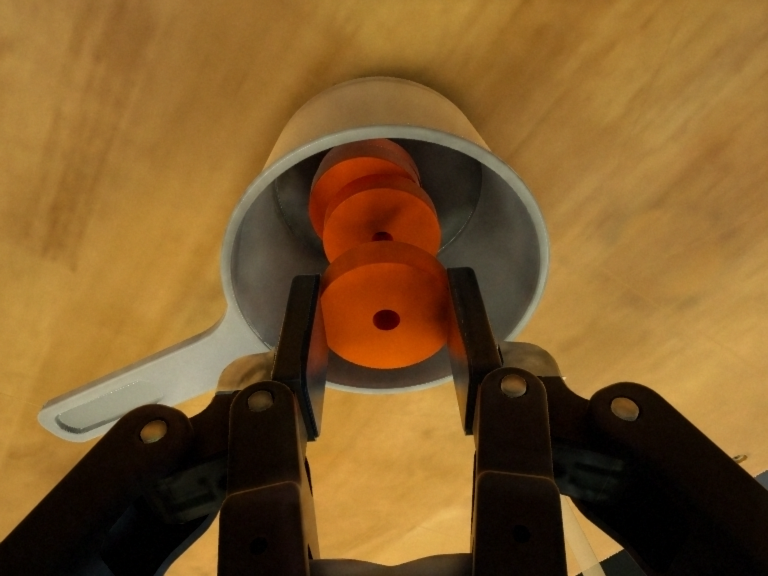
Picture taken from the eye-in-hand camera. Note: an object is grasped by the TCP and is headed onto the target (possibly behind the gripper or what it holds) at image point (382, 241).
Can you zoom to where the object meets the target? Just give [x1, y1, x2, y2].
[220, 120, 510, 410]
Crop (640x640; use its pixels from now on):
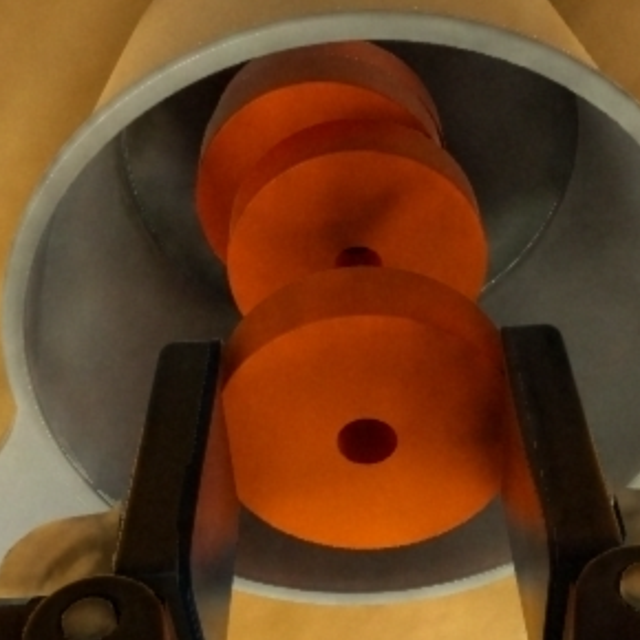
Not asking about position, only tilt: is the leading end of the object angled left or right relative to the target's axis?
right
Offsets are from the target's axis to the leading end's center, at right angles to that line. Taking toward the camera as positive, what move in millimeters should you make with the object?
2 mm
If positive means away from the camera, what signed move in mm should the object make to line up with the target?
-2 mm
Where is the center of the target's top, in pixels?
[358, 269]
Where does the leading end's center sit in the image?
[365, 388]
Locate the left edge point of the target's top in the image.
[226, 279]
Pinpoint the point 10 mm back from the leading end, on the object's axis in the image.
[367, 442]
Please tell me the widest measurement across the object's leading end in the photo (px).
293 px
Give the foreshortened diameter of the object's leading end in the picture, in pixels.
229 px
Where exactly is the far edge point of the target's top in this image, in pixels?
[366, 373]
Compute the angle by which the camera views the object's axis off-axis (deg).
39 degrees
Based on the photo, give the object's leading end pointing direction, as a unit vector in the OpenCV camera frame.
[-0.01, -0.61, 0.79]
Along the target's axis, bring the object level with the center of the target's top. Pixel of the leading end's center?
[357, 280]
